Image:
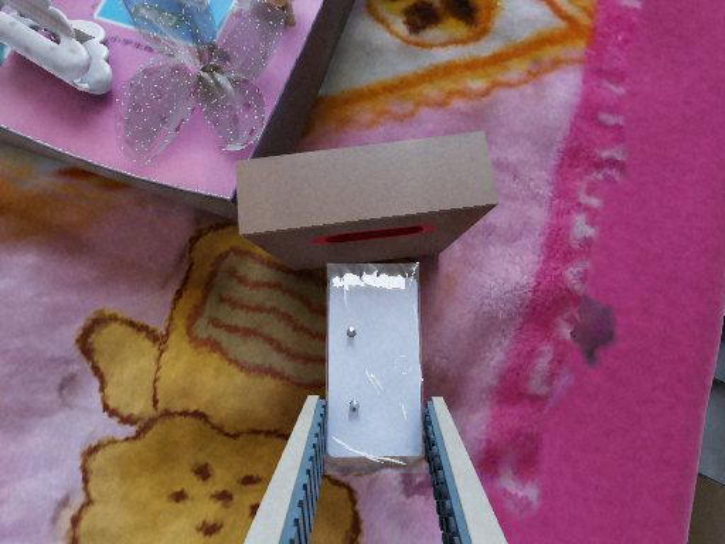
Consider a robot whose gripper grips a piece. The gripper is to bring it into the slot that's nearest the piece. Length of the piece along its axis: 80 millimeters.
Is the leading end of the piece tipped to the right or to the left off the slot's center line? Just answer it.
right
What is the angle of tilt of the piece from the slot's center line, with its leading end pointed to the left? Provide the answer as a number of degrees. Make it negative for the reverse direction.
-7.1
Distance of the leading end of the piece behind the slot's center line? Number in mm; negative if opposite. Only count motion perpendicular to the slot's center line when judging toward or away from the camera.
1.7
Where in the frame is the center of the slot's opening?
[374, 234]
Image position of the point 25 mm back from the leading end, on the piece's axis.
[373, 324]
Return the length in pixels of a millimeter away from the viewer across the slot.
0.7
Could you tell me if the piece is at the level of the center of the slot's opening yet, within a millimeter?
no
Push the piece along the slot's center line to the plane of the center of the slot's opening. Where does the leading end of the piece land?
[369, 236]
